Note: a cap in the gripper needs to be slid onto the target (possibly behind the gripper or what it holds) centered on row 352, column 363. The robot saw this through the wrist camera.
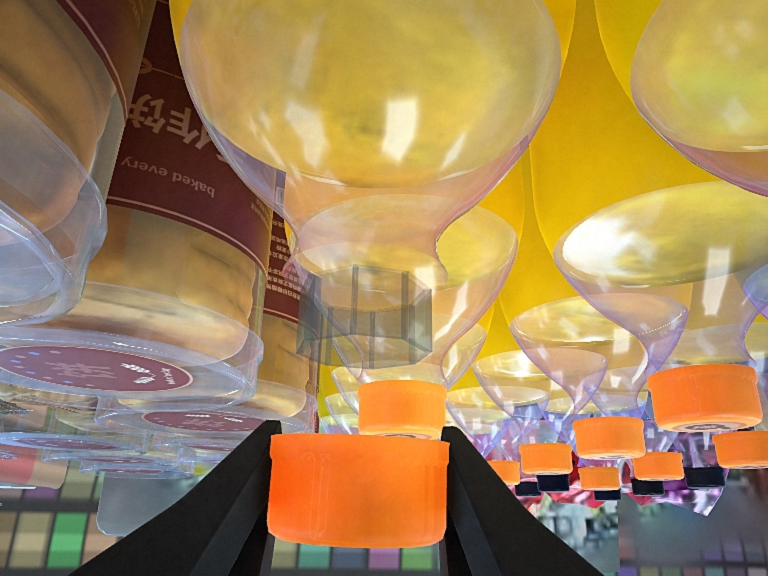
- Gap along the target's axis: 16.6 mm
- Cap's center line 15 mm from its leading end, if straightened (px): (358, 531)
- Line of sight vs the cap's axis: 86.8 deg
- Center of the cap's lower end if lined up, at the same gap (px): (360, 442)

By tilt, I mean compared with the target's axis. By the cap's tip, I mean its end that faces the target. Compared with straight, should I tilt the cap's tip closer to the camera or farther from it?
Farther from the camera.

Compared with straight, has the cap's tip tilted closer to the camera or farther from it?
Closer to the camera.
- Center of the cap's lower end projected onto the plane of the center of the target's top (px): (363, 349)
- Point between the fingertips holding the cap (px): (361, 447)
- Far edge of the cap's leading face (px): (360, 445)
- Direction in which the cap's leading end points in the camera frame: [0.04, -0.95, 0.30]
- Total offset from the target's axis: 2.1 mm
